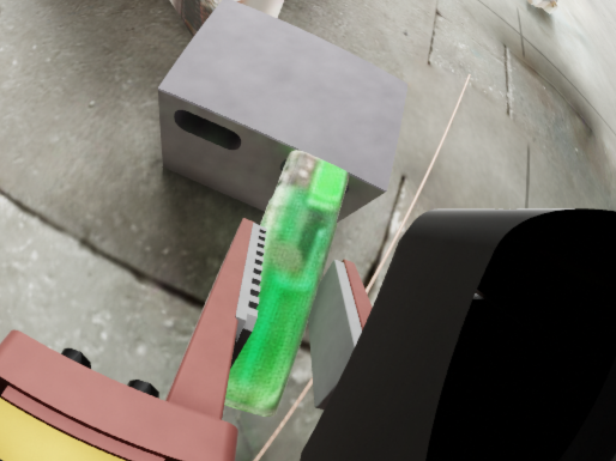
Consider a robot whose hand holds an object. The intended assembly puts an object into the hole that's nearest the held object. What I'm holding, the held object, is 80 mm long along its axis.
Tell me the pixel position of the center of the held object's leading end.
(318, 166)
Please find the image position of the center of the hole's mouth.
(314, 178)
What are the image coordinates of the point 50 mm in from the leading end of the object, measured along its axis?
(270, 310)
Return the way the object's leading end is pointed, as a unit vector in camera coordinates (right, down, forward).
[0.32, -0.87, 0.38]
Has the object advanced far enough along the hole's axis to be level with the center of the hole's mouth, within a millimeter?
Yes
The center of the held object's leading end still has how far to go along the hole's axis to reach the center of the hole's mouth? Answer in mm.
0.2 mm
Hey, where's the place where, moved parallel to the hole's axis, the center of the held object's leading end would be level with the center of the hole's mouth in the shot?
(318, 166)
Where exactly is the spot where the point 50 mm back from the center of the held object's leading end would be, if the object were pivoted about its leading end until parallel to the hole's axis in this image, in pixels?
(268, 310)
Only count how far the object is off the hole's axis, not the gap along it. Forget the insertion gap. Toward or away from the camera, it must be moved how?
Away from the camera
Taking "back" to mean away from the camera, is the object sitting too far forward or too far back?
too far forward
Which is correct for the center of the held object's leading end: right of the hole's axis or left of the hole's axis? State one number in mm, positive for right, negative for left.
+0.1
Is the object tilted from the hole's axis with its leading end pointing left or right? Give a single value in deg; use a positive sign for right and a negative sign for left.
-1
